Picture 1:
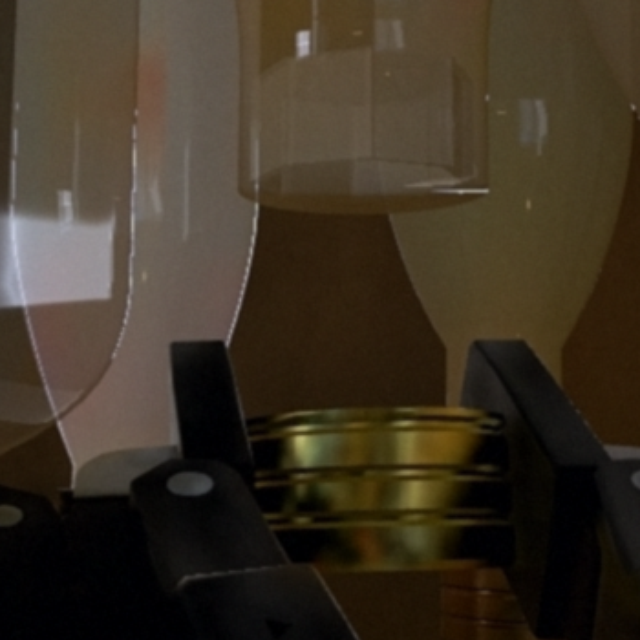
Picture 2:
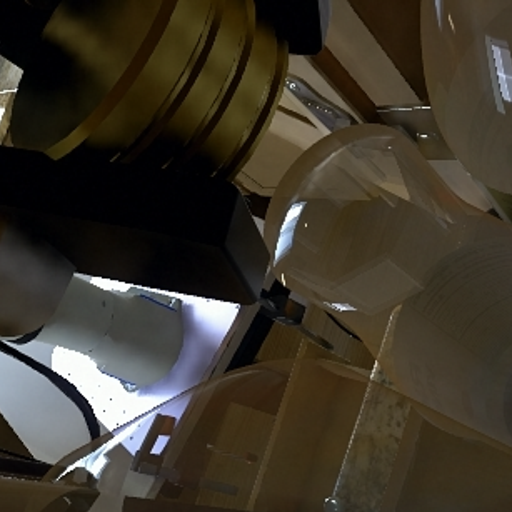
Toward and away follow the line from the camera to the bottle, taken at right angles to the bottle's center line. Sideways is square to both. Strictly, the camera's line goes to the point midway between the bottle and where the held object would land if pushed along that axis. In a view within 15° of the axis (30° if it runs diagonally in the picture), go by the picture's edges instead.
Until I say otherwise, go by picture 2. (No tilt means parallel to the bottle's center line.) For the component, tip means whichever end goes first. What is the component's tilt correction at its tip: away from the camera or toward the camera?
The tip needs 5.3° away from the camera.

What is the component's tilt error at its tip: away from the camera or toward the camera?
The tip is off by 5.3° toward the camera.

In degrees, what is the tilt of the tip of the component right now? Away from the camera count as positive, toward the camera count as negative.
-5.3°

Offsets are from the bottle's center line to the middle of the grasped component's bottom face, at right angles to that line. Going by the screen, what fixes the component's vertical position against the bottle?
Bring it higher

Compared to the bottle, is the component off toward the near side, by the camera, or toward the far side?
Toward the far side, 3.6 mm.
